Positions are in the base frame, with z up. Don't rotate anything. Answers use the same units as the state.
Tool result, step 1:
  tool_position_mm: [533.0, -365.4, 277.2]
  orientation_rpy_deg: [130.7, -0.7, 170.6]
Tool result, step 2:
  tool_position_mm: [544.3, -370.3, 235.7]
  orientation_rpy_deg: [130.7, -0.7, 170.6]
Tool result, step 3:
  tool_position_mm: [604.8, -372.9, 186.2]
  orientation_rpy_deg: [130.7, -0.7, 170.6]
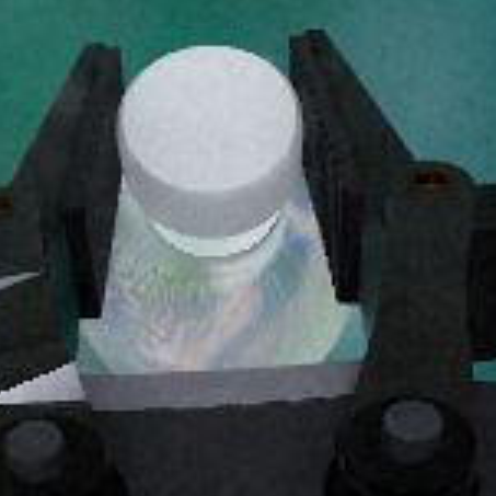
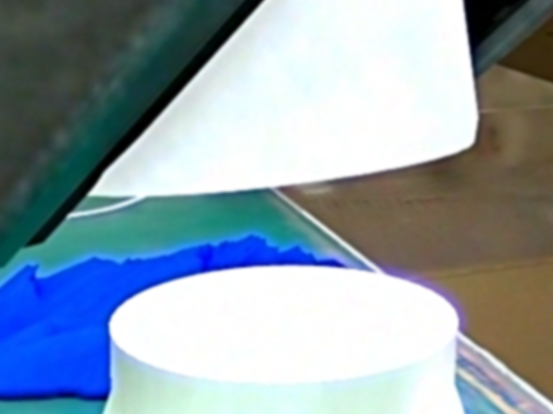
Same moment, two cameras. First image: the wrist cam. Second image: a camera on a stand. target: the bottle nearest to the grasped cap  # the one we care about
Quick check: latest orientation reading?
[130.7, -0.7, 170.6]

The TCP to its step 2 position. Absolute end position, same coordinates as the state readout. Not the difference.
[544.3, -370.3, 235.7]

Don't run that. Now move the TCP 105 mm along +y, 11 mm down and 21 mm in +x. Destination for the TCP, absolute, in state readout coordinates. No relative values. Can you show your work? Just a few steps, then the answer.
Now at [604.8, -372.9, 186.2]
Move by [21.0, 105.0, -11.0]
x: 604.8 + 21.0 = 625.8
y: -372.9 + 105.0 = -267.9
z: 186.2 - 11.0 = 175.2
Answer: [625.8, -267.9, 175.2]
